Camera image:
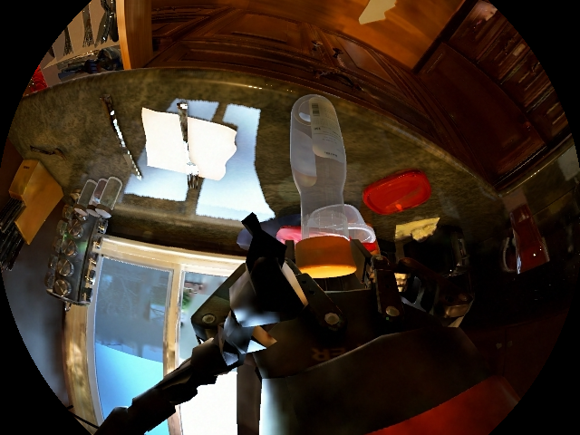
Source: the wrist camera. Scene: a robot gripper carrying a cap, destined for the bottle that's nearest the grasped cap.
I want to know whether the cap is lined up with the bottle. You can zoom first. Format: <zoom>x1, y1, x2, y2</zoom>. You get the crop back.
<zoom>270, 220, 370, 320</zoom>
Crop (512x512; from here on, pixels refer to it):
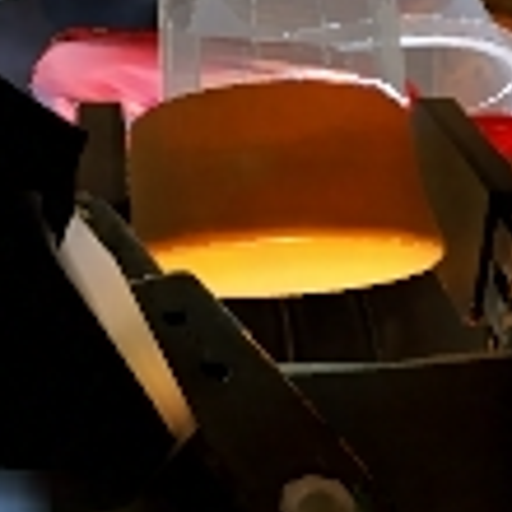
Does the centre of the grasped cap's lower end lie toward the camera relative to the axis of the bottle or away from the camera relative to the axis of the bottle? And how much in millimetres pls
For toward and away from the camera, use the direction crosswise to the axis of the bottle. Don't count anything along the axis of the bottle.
Unclear from this view: somewhere between 12 mm toward and 1 mm toward. A closer look or another angle would help.
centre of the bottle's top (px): (284, 115)
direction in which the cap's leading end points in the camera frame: [0.00, -0.90, 0.43]
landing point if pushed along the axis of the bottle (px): (268, 110)
